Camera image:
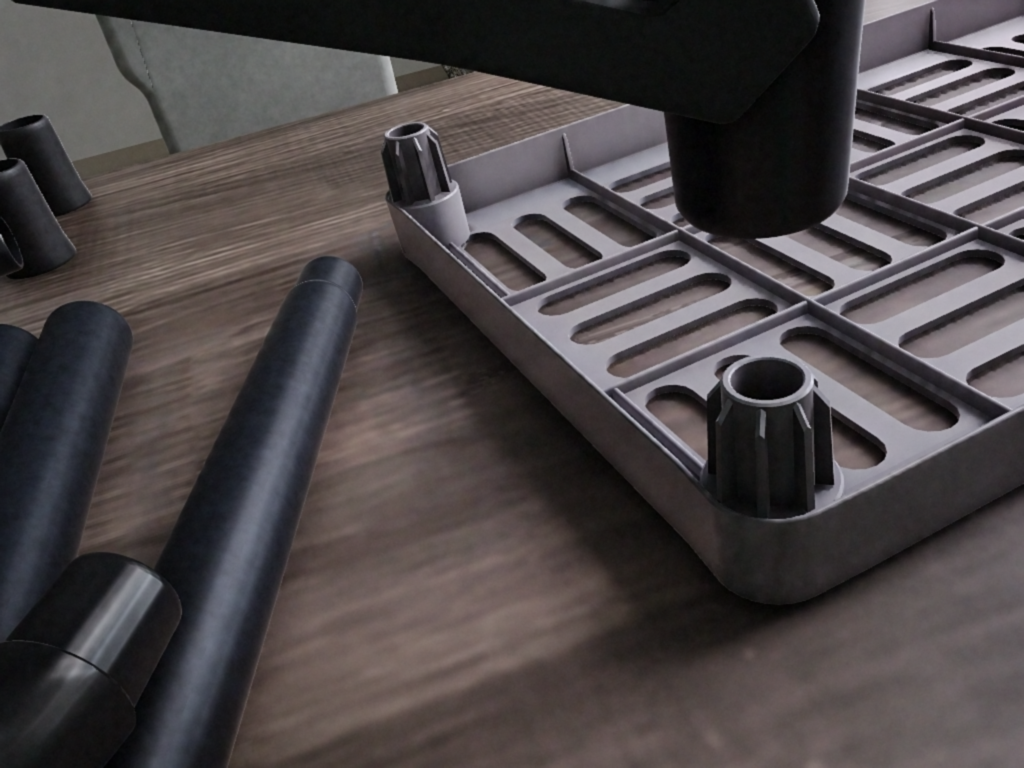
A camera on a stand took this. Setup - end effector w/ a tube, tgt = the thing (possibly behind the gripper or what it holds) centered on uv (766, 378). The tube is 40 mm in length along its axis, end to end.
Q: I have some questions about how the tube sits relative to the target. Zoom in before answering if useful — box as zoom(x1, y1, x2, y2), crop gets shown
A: zoom(500, 0, 1000, 500)
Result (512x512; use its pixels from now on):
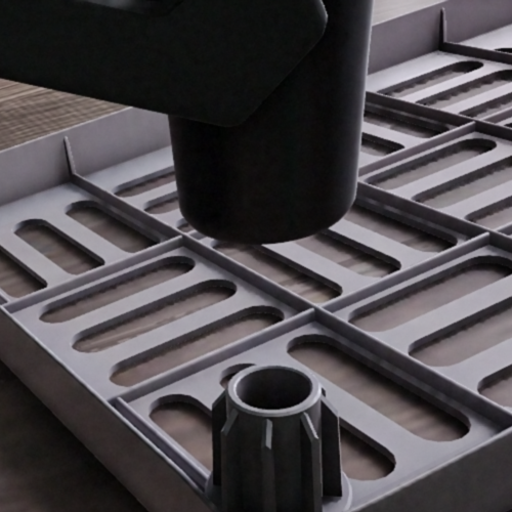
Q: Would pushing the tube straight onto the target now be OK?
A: No. Tilt the tube's top 3 deg further from the camera, pivoting on its bottom. Move the tube 2.7 mm further from the camera. Then guide it straight on.
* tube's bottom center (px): (265, 206)
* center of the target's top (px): (273, 387)
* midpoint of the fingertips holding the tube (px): (260, 48)
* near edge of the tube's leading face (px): (266, 248)
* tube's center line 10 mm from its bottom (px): (264, 135)
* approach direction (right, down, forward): [0.17, 0.81, 0.56]
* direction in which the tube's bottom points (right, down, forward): [0.18, 0.78, 0.60]
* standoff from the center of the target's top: 31.7 mm
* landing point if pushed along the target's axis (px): (269, 397)
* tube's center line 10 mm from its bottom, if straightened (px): (264, 133)
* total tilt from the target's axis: 3 deg
